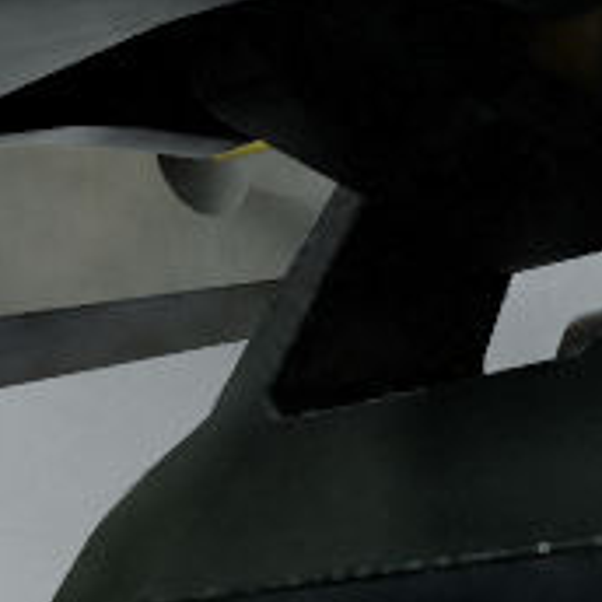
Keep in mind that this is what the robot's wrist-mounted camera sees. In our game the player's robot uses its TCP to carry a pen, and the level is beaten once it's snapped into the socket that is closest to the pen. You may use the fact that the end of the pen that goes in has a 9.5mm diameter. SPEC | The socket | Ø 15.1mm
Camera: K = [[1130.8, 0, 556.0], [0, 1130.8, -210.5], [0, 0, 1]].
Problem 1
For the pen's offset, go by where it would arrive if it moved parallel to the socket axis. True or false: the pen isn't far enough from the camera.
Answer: True

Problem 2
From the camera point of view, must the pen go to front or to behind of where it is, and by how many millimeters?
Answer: To behind, 4.3 mm
